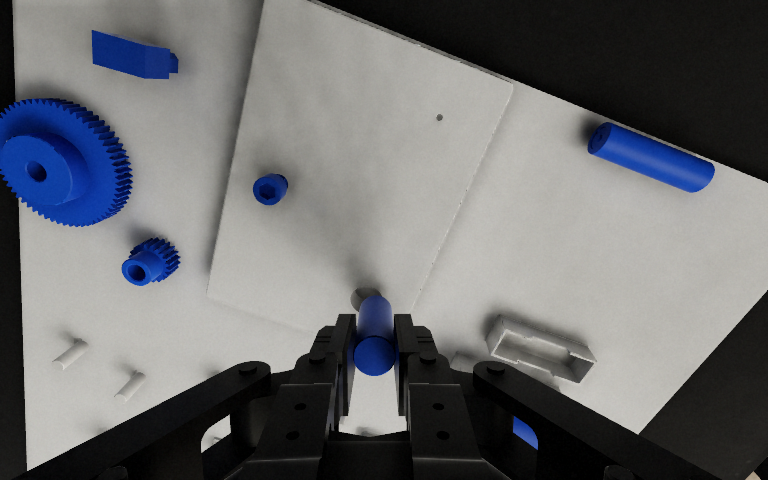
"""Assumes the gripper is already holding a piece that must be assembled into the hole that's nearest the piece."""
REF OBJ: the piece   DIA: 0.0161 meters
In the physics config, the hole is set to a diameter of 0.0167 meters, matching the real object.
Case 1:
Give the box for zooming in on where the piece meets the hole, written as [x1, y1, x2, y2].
[270, 250, 450, 430]
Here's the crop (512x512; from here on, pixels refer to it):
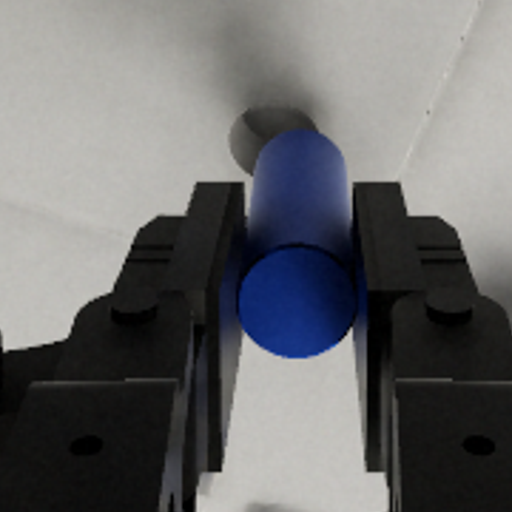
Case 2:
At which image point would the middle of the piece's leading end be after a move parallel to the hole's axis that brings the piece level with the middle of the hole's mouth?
[304, 146]
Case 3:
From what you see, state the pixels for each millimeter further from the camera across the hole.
4.7
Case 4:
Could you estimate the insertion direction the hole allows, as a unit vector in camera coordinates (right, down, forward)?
[0.07, -0.38, 0.92]
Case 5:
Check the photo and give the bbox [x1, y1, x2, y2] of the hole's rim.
[228, 103, 320, 182]
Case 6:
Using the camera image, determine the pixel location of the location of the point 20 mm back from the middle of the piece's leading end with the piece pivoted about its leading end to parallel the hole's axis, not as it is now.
[289, 242]
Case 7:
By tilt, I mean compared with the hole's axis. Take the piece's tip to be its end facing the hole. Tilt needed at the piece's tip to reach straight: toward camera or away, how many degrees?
Toward, 13.8°
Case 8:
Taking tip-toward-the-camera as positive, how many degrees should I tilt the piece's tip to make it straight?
13.8 degrees
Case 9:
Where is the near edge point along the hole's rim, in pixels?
[281, 103]
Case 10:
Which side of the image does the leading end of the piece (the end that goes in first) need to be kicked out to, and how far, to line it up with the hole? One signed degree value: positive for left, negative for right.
-2.2°
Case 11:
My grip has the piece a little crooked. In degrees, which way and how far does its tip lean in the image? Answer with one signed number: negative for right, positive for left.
2.2°
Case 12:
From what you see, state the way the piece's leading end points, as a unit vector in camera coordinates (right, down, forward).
[-0.01, -0.16, 0.99]
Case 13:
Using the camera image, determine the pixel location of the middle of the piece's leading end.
[300, 172]
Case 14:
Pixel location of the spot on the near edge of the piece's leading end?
[308, 129]
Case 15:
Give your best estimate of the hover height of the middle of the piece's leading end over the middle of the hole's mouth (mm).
8.5
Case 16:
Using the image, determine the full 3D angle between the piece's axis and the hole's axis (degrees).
14.0
